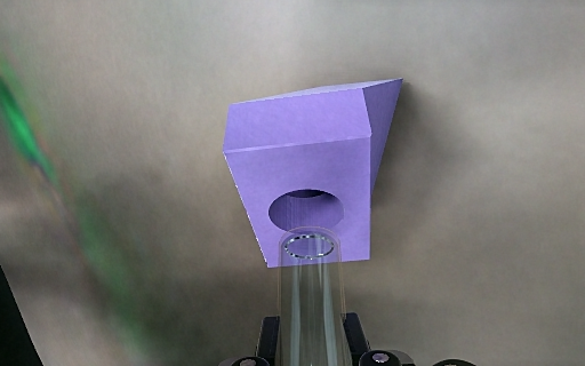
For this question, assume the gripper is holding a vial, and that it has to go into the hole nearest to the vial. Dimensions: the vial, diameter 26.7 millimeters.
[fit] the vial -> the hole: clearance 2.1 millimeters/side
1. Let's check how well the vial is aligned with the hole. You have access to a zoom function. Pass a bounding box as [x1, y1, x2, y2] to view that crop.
[130, 56, 440, 366]
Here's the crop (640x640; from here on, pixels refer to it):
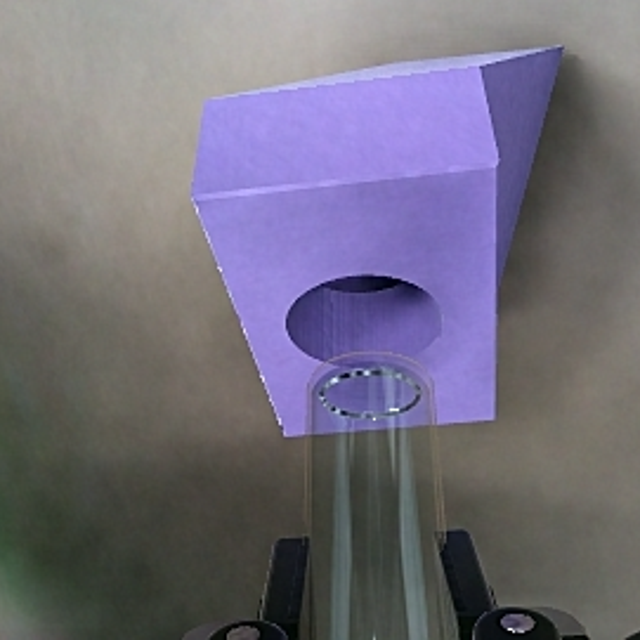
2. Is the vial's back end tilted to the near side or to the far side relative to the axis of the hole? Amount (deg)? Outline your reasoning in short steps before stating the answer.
Leading end at [369, 378]
30 mm back along its center line: [374, 519]
If it were straight, that would be at [376, 514]
The difference has a component of 5.1 px to the far side
At about 2.16 px/mm, that's 5.1 / 2.16 = 2.4 mm
Its back end leans asin(2.4 / 30) = 5° that way, so its leading end points to the near side
Answer: far side, 5°
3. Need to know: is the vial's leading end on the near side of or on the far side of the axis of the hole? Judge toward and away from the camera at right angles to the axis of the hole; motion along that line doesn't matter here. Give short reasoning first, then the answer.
Leading end at [369, 378], hole at [364, 324]
Gap along the axis ≈ 1.2 mm
Pushed straight in, it lands at [369, 373]
Its miss has a component of 48.6 px to the far side
Scale that way ≈ 2.76 px/mm
Offset = 48.6 / 2.76 = 17.6 mm
Answer: far side
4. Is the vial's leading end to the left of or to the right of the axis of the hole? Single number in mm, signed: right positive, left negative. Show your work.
Leading end at [369, 378], hole at [364, 324]
Gap along the axis ≈ 1.2 mm
Pushed straight in, it lands at [369, 373]
Its miss has a component of 3.3 px right
Scale that way ≈ 4.88 px/mm
Offset = 3.3 / 4.88 = 0.7 mm
Answer: 0.7
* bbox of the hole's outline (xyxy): [285, 275, 442, 367]
